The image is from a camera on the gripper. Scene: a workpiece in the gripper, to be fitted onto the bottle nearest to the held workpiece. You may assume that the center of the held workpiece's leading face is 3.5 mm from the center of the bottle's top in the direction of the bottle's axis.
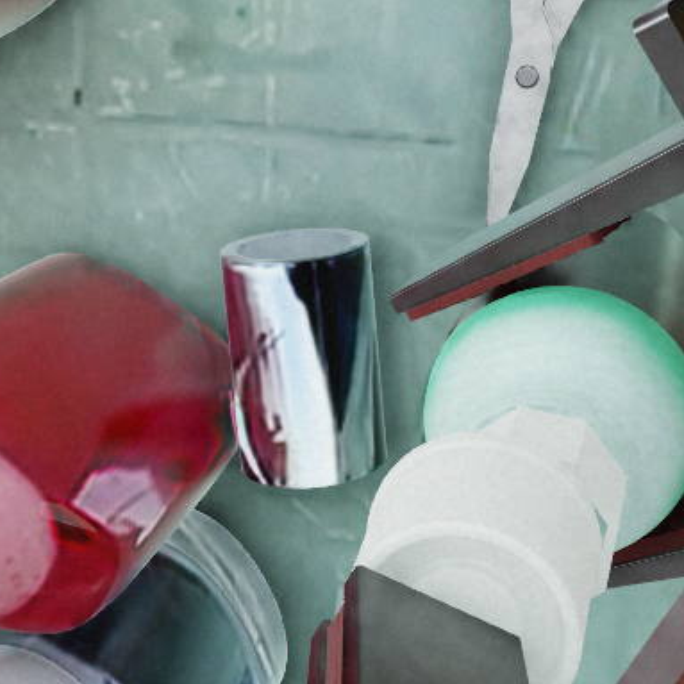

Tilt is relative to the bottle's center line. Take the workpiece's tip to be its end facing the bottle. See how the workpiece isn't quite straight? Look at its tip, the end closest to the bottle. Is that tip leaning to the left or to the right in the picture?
Left

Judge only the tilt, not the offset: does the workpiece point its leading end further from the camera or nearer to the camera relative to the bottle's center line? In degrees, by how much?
3° nearer

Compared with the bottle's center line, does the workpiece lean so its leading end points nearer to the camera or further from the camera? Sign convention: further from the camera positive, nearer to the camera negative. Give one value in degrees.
-3

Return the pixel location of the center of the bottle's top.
(524, 536)

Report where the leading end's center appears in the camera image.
(485, 534)

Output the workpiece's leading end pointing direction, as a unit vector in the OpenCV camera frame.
[0.22, -0.26, 0.94]

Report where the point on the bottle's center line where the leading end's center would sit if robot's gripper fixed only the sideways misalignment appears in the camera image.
(520, 546)

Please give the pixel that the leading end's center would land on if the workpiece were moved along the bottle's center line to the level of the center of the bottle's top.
(489, 524)
